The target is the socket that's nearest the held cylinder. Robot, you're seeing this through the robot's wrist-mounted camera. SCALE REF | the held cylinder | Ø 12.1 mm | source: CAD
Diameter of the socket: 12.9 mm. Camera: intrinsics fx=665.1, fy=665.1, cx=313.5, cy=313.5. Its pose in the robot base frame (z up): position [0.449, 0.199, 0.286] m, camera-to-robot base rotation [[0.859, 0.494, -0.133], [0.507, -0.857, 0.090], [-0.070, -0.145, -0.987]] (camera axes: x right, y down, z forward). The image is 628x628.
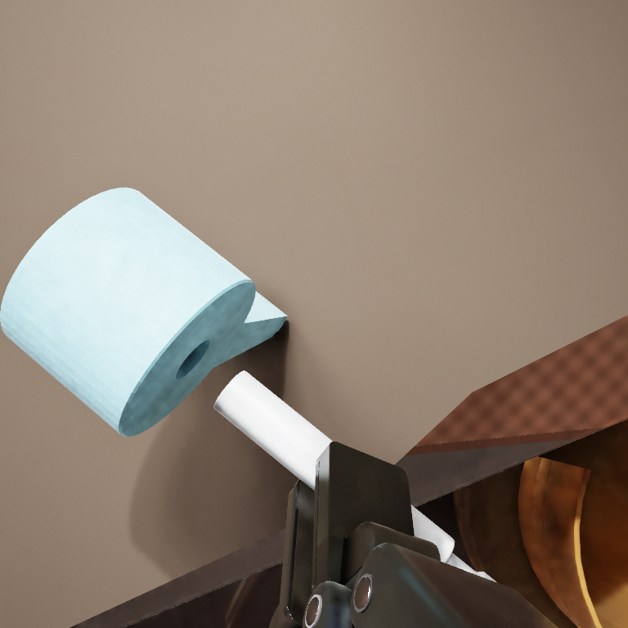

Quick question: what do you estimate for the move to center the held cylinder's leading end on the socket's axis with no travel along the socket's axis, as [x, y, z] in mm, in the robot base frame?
[-0.1, -0.4, -3.4]
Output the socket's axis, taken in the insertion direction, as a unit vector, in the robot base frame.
[-0.99, 0.14, 0.00]
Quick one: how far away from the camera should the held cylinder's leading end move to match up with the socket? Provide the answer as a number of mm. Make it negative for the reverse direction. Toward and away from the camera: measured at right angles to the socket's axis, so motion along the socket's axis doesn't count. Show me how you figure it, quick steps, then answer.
Leading end at [229, 388], socket at [193, 359]
Gap along the axis ≈ 12.8 mm
Pushed straight in, it lands at [190, 357]
Its miss has a component of 3.2 px closer to the camera
Scale that way ≈ 0.95 px/mm
Offset = 3.2 / 0.95 = 3.4 mm
So: +3.4
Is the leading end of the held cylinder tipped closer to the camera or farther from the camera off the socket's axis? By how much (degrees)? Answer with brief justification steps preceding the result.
If it were straight, the held cylinder would be seen about 80° from end-on
It's seen about 80° from end-on
Its back end leans 80 - 80 = 0°
So: 0°
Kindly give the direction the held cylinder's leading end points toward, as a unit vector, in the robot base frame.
[-0.99, 0.14, 0.01]
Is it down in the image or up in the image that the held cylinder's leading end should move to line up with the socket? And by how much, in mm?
down, 0.1 mm
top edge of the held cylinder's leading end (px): [244, 369]
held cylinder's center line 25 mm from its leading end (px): [306, 451]
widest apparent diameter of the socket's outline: 50 px
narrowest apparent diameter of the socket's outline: 12 px
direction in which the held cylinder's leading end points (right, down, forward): [-0.78, -0.61, 0.14]
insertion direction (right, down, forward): [-0.78, -0.61, 0.14]
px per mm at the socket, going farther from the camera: 0.9
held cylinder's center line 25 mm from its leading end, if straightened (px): [306, 452]
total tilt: 0°
